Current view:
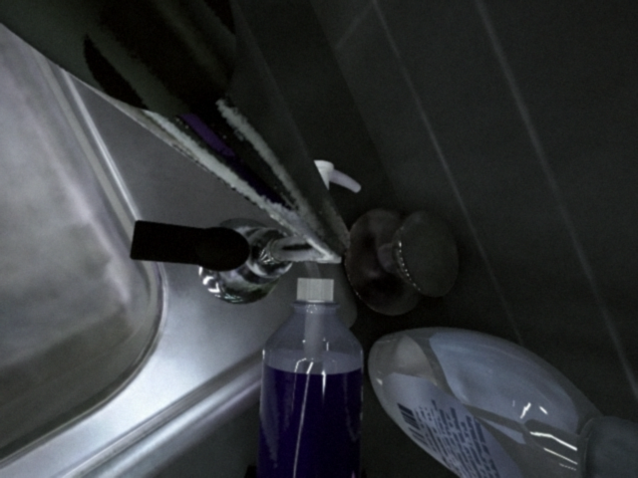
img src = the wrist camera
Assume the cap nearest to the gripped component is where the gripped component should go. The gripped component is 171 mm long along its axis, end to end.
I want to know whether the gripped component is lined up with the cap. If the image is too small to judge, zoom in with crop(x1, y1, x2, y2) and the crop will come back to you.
crop(220, 220, 400, 400)
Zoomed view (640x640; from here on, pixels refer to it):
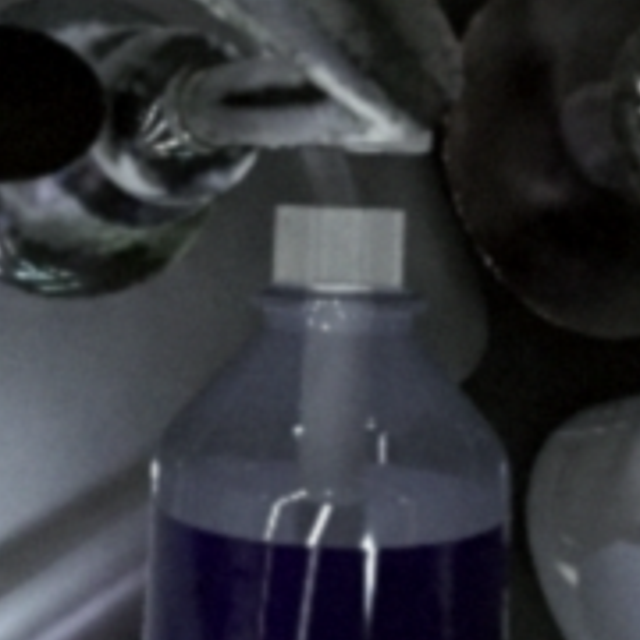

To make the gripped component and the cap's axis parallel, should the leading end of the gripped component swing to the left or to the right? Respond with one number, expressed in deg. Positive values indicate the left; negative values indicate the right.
0

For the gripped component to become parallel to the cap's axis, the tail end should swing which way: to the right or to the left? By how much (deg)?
0°

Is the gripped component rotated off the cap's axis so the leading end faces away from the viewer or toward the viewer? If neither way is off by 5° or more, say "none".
none
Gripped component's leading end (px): (342, 208)
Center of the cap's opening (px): (344, 148)
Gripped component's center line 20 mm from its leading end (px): (336, 355)
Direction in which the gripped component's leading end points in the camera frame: [0.04, -0.99, 0.12]
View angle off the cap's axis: 88°
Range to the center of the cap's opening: 16.6 cm
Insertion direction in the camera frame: [0.04, -0.99, 0.10]
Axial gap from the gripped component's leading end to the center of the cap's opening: 8.4 mm
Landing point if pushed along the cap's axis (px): (344, 148)
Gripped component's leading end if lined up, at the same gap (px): (341, 207)
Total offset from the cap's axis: 3.3 mm
